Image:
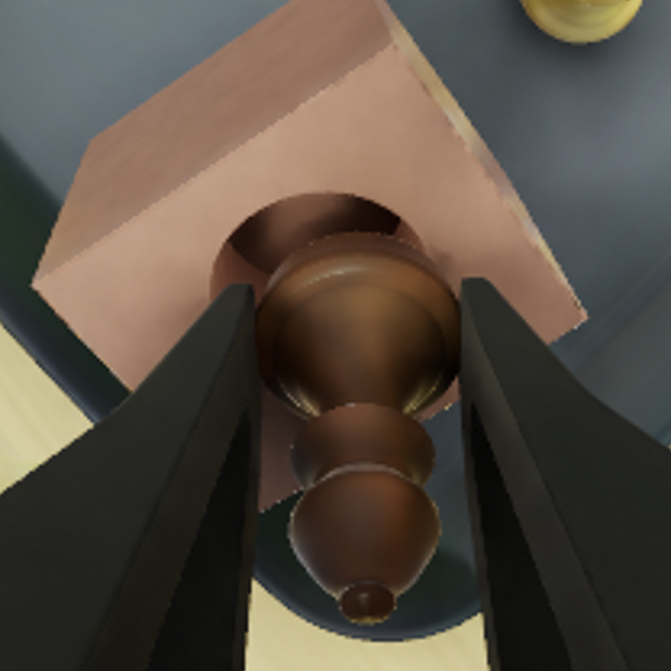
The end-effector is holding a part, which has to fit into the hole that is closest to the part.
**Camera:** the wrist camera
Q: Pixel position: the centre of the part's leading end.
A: (358, 314)

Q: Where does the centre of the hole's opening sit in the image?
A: (322, 293)

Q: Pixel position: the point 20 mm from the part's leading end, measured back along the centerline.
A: (361, 409)

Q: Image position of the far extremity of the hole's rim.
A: (337, 382)

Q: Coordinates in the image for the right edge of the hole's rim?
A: (433, 275)

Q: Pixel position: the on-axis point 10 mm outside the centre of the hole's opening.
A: (327, 335)

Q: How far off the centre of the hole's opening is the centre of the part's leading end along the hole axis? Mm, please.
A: 3.2 mm

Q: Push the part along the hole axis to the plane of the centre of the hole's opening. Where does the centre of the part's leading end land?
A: (355, 301)

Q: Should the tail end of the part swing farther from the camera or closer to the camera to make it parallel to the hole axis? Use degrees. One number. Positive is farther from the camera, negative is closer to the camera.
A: 1

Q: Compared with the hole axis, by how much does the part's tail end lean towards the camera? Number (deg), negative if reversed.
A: 1

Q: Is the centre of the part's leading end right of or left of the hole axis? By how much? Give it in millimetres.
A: 4.0 mm right

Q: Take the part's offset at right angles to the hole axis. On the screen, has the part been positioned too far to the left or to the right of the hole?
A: It has been positioned too far to the right.

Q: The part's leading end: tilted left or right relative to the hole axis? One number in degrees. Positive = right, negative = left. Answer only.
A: 4

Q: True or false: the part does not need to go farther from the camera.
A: True
